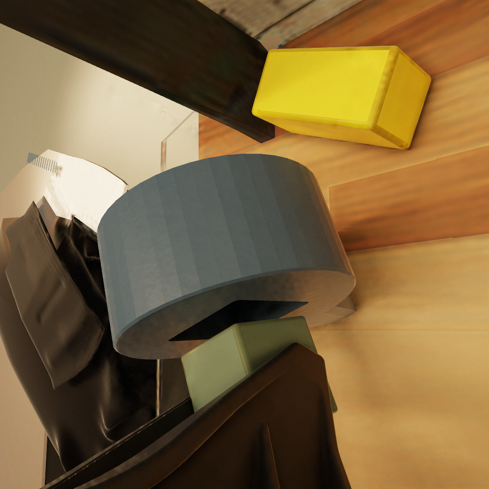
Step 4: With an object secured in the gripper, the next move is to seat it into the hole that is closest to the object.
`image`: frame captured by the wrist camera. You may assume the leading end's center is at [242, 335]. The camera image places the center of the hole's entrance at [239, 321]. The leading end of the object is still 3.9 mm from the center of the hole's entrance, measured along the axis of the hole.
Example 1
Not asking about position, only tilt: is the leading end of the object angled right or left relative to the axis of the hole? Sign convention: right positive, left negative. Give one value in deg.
-2
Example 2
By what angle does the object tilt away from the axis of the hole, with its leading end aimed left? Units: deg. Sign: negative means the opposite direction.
+2
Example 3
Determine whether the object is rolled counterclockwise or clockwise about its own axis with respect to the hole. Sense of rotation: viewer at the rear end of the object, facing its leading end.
Counterclockwise
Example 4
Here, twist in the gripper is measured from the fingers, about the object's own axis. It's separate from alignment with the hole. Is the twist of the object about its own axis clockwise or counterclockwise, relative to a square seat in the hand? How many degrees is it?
4 degrees counterclockwise
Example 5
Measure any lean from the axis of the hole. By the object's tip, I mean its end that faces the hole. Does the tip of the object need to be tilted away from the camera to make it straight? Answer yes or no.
yes
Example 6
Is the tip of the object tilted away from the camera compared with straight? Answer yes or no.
no
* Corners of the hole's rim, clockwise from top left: [165, 341], [236, 299], [311, 301], [241, 337]
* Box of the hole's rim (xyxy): [165, 299, 311, 341]
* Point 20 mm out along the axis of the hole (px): [256, 386]
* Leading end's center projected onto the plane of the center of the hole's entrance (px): [238, 323]
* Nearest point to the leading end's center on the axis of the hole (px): [242, 333]
